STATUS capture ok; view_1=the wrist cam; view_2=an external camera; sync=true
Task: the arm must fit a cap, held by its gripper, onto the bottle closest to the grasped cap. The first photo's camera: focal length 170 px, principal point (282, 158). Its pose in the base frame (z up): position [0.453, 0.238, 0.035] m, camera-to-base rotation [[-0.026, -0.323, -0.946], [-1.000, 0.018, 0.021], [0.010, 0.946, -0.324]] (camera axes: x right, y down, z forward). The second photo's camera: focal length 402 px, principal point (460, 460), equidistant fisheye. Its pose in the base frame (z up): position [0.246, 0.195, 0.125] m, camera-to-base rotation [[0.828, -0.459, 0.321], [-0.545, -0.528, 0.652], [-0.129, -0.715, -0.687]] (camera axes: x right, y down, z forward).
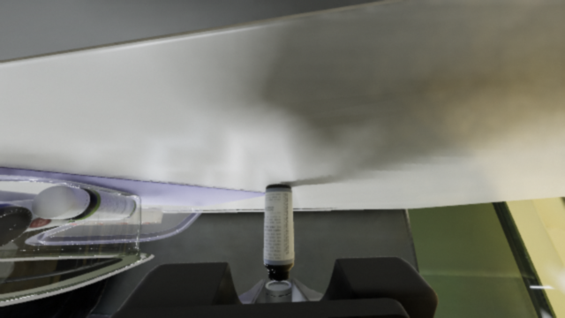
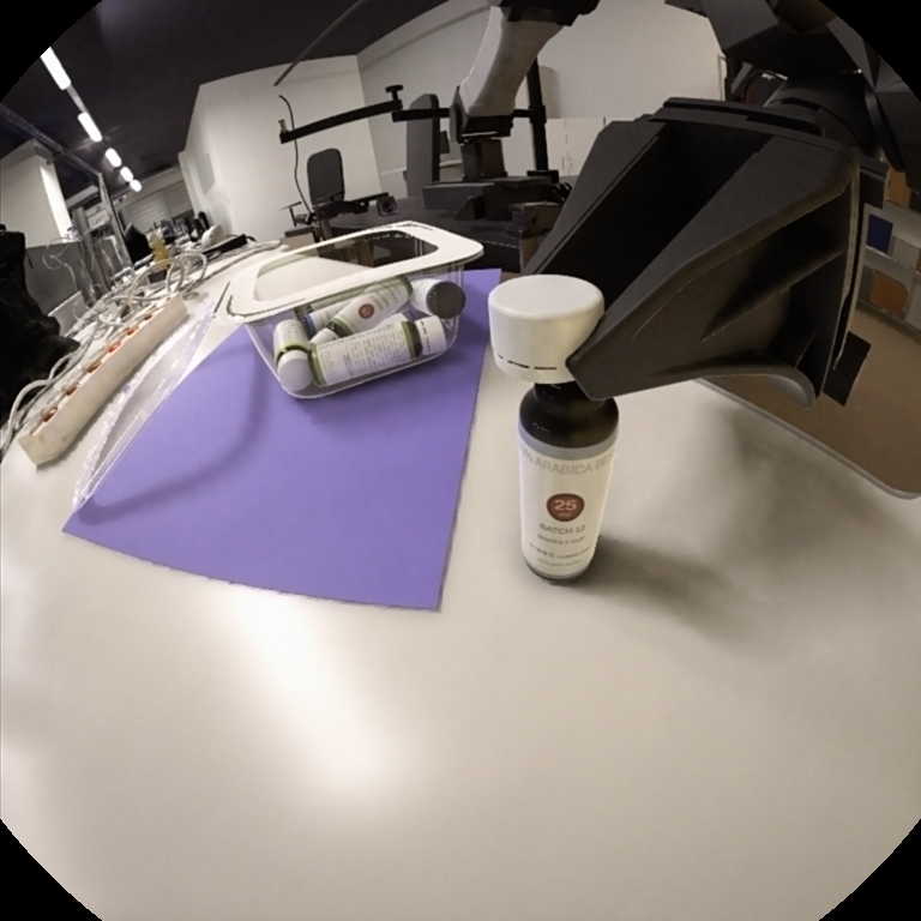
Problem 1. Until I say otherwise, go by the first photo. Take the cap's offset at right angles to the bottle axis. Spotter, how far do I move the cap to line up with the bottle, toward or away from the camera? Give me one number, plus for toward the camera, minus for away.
+6.3 mm
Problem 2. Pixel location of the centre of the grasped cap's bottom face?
(278, 285)
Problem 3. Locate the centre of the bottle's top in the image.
(279, 277)
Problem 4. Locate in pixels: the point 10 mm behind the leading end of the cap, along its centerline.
(278, 300)
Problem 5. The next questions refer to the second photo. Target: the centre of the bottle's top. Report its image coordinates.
(570, 374)
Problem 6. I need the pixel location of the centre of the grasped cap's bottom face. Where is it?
(547, 354)
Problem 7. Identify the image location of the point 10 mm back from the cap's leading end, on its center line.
(546, 308)
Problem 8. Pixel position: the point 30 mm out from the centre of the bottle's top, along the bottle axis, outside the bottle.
(571, 236)
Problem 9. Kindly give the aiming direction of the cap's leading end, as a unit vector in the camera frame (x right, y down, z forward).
[0.14, 0.71, 0.69]
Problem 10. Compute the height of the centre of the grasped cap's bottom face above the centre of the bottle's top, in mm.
7.0
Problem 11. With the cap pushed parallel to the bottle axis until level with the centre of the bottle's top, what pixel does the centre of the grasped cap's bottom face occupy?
(547, 384)
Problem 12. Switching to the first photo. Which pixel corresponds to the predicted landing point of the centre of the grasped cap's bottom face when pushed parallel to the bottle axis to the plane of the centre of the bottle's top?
(278, 274)
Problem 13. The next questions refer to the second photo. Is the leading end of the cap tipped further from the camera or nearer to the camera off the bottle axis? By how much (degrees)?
1° further
